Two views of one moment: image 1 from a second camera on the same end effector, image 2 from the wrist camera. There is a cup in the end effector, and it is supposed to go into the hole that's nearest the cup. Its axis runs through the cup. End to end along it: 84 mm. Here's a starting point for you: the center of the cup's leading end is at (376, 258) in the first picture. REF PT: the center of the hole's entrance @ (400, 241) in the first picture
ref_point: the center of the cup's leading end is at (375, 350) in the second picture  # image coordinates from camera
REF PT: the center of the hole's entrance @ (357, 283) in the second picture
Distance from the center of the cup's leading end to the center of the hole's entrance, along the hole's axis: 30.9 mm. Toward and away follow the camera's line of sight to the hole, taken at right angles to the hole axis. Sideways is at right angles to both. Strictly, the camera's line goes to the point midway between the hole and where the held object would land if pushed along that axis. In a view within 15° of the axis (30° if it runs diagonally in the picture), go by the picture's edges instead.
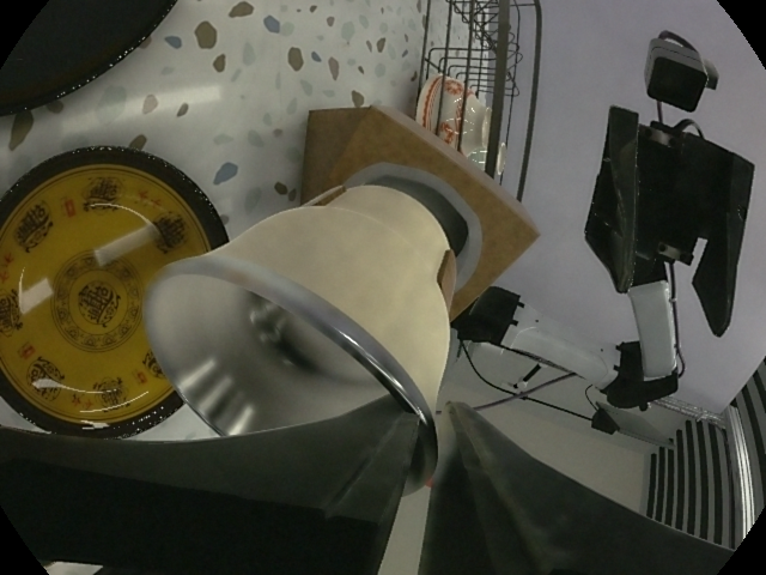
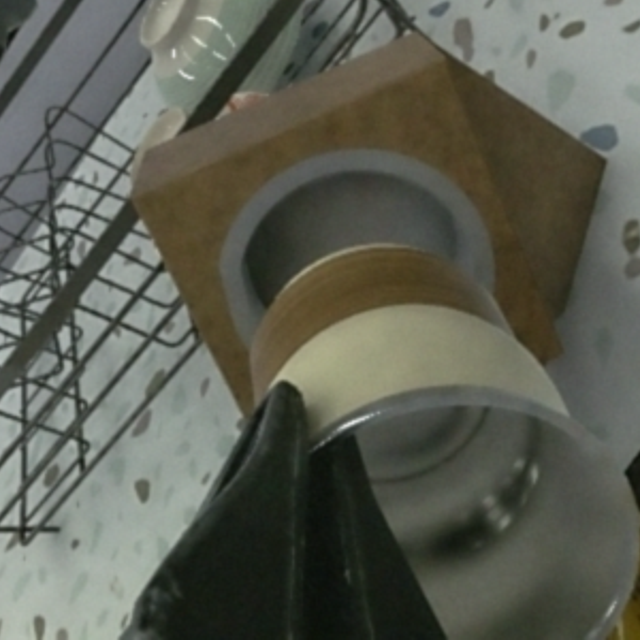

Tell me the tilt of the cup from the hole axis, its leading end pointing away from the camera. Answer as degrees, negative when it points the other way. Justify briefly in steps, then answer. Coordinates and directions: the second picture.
If it were straight, the cup would be seen about 28° from end-on
It's seen about 31° from end-on
Its rear end leans 31 - 28 = 3° away from the camera, so its leading end points towards the camera
Answer: -3
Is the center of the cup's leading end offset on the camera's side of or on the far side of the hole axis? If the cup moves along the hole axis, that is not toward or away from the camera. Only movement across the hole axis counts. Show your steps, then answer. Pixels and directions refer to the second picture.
The second picture: leading end at (375, 350), hole at (357, 283)
The first picture: leading end at (376, 258), hole at (400, 241)
Let g be the gap along the axis, d the offset away from the second picture's camera, and s the offset to the right in the second picture
s ≈ -0.2 mm
In the second picture it looks 18.7 mm out along the axis: 0.41 g + 0.91 d = 18.7
In the first picture it looks 11.3 mm out along the axis: 0.44 g - 0.3 d + 0.85 s = 11.3
Solving: g = 30.7 mm, d = 6.7 mm
Answer: far side
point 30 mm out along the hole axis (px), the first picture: (387, 268)
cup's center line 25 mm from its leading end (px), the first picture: (354, 288)
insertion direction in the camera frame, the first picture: [0.24, -0.53, 0.82]
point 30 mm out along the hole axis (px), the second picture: (369, 327)
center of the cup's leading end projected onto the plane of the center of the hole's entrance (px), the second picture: (362, 303)
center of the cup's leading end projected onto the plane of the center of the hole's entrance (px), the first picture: (391, 232)
